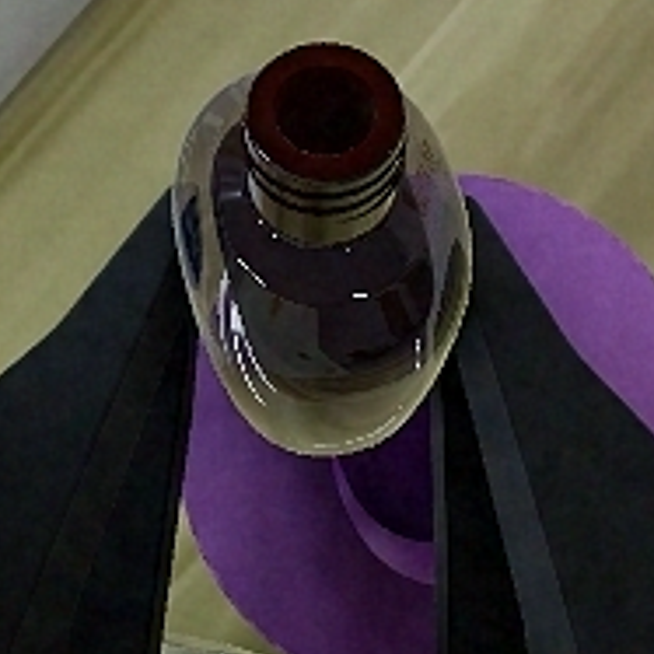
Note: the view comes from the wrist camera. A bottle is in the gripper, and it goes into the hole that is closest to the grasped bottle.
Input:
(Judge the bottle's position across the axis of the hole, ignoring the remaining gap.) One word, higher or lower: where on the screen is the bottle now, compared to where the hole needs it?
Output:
higher
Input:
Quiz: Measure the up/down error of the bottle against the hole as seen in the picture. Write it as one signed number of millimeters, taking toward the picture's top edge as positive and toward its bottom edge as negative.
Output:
+15 mm
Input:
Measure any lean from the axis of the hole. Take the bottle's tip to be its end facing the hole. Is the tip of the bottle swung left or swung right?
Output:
It's swung left.
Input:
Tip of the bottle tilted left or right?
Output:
Left
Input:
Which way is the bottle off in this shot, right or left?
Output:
It's off to the left.
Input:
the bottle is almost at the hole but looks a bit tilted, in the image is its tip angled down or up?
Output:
its tip is angled down.
